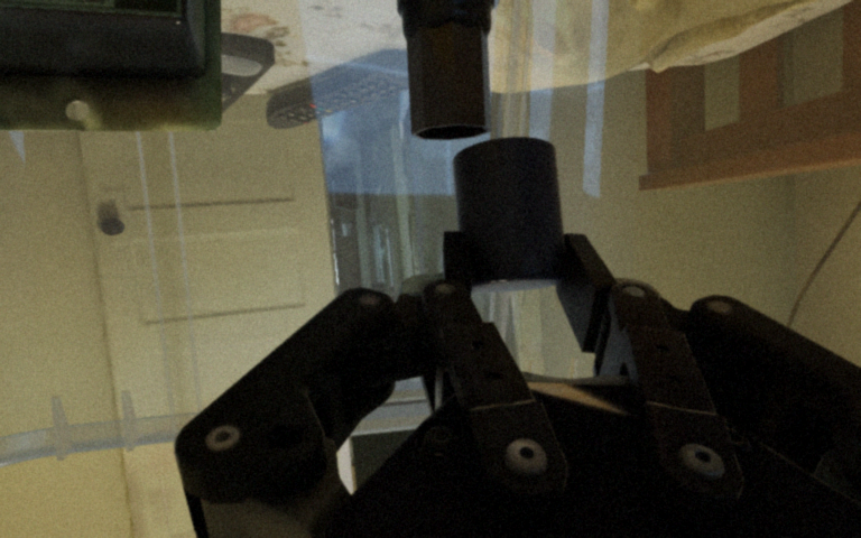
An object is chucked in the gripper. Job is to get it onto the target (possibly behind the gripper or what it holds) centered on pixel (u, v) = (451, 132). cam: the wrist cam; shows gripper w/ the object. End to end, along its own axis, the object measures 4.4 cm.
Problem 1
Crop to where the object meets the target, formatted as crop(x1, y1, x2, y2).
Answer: crop(310, 20, 620, 330)
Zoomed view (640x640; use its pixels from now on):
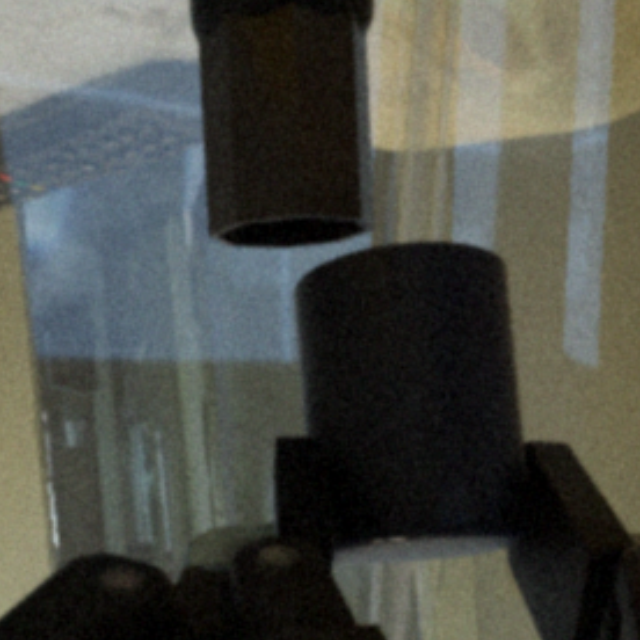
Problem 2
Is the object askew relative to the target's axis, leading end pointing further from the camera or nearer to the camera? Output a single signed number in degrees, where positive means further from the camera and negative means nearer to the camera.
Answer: 13
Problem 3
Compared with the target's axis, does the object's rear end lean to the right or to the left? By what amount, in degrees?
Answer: 2° right
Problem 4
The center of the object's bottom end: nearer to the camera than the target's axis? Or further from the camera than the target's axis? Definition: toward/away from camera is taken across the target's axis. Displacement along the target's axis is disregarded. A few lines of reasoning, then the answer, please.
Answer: Leading end at (398, 284), target at (292, 233)
Gap along the axis ≈ 11.5 mm
Pushed straight on, it lands at (395, 213)
Its miss has a component of 12.5 px nearer to the camera
Scale that way ≈ 1.17 px/mm
Offset = 12.5 / 1.17 = 10.7 mm
Answer: Nearer
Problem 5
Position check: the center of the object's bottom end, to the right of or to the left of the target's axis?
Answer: Right
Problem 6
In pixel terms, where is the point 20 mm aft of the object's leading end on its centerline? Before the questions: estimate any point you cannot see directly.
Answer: (409, 403)
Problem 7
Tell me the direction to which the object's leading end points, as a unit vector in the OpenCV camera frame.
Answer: [-0.06, -0.99, 0.16]
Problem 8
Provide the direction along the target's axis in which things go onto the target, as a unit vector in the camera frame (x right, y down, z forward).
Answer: [-0.05, -1.00, -0.07]
